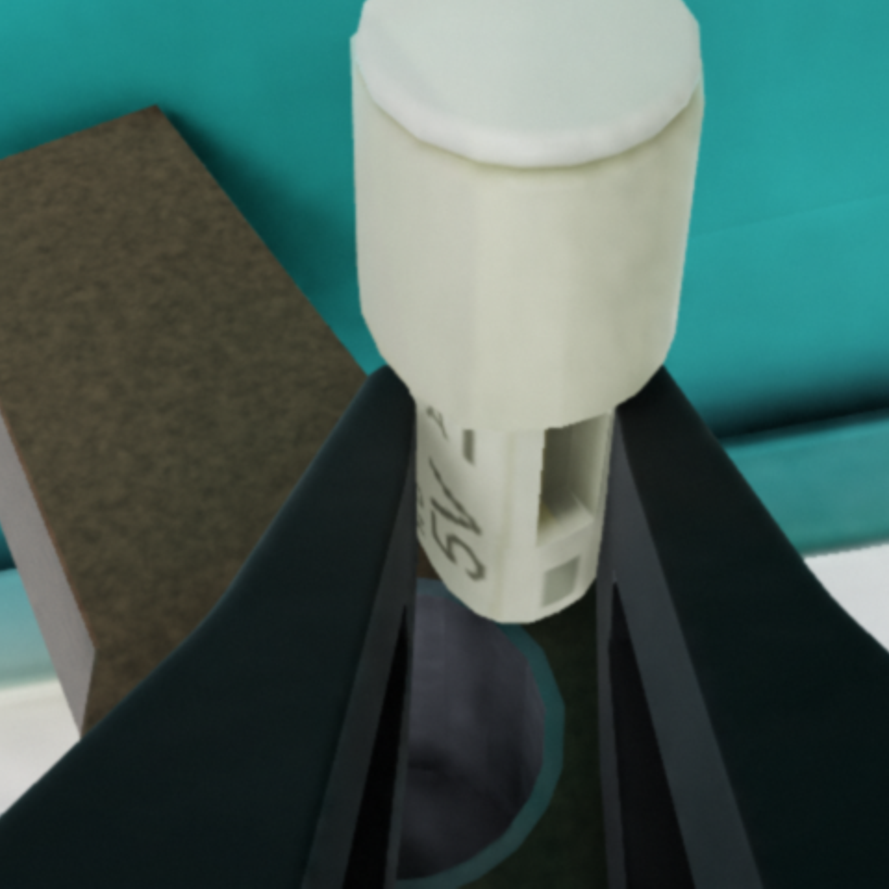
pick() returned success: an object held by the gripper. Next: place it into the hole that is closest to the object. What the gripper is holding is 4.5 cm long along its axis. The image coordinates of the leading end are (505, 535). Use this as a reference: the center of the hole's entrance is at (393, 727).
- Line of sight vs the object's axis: 36 deg
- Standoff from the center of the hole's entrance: 21.7 mm
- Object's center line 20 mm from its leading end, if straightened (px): (513, 336)
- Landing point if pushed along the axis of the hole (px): (498, 710)
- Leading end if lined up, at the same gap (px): (389, 552)
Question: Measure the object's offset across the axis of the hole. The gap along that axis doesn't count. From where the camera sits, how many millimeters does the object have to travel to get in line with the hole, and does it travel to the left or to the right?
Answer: 7.9 mm, to the left
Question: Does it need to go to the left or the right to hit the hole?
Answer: left
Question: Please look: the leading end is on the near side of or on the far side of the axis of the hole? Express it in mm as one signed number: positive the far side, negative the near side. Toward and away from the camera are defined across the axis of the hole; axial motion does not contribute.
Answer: 1.3
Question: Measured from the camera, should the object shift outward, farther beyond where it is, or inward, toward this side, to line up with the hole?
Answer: Inward
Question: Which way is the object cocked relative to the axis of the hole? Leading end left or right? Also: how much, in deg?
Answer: 0 deg
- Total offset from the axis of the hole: 8.0 mm
